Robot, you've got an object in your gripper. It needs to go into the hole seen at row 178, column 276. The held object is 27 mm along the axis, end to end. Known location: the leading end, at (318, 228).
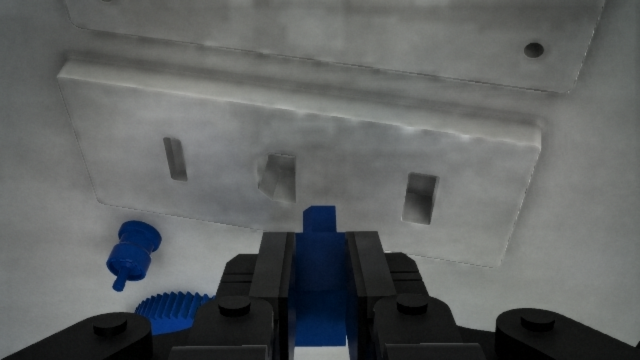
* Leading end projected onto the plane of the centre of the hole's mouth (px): (329, 185)
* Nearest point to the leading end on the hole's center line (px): (263, 221)
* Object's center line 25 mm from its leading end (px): (320, 313)
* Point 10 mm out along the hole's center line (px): (267, 207)
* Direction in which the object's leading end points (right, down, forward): [-0.02, -0.70, 0.72]
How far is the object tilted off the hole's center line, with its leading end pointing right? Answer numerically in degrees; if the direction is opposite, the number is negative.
-11
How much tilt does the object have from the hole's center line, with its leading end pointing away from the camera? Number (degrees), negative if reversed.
+7
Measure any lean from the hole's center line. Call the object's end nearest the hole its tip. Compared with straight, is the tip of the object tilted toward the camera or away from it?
The tip is tilted 7° away from the camera.
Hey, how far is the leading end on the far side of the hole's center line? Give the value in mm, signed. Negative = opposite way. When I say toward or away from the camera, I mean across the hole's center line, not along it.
-3
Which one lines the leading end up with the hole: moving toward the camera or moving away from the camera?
Away
